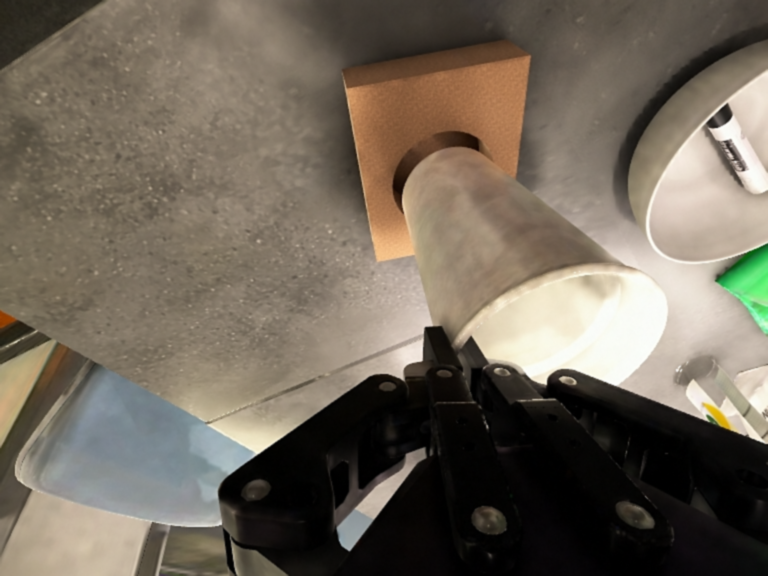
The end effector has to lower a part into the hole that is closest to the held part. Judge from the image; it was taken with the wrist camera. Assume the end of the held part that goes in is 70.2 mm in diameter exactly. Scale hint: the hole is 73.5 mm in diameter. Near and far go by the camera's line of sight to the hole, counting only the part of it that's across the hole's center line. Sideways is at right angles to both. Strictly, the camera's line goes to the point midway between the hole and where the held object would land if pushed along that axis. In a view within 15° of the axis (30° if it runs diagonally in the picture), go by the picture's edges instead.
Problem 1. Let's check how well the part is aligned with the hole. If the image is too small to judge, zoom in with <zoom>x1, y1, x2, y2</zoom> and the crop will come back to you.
<zoom>300, 110, 670, 480</zoom>
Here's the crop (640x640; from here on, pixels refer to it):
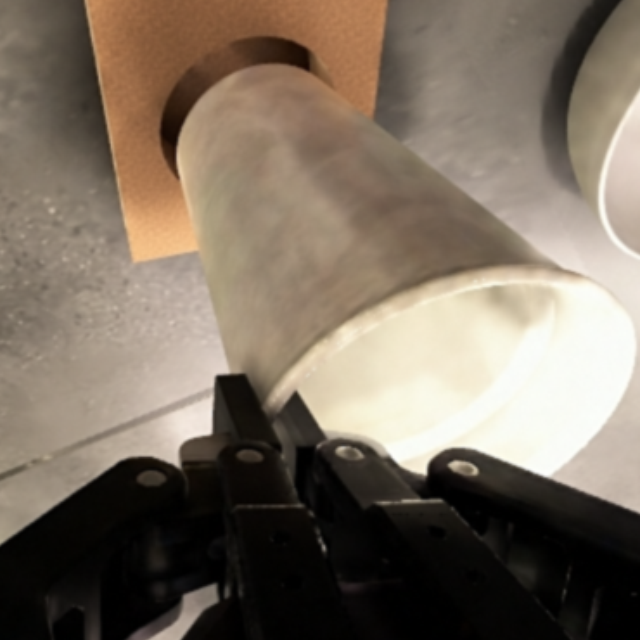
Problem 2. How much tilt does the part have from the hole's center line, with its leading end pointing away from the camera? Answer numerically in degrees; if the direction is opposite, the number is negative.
3
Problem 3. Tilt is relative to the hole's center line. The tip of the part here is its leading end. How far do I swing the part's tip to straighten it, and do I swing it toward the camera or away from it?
3°, toward the camera
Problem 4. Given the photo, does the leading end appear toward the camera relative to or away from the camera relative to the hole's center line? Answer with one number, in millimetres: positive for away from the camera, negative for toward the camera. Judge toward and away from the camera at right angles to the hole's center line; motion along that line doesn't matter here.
-1.1
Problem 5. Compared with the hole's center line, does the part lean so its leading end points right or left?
left
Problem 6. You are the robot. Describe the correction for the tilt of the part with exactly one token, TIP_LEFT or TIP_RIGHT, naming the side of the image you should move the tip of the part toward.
TIP_RIGHT
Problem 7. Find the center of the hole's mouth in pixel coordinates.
(248, 125)
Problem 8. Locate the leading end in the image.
(257, 144)
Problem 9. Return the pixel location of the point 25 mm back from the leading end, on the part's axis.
(276, 175)
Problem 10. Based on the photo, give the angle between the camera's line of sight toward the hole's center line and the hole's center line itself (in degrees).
33
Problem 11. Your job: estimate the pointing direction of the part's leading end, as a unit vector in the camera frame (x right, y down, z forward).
[-0.17, -0.63, 0.76]
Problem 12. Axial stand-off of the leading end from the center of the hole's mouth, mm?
16.3 mm
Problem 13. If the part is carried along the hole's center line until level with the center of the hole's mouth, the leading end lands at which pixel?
(246, 123)
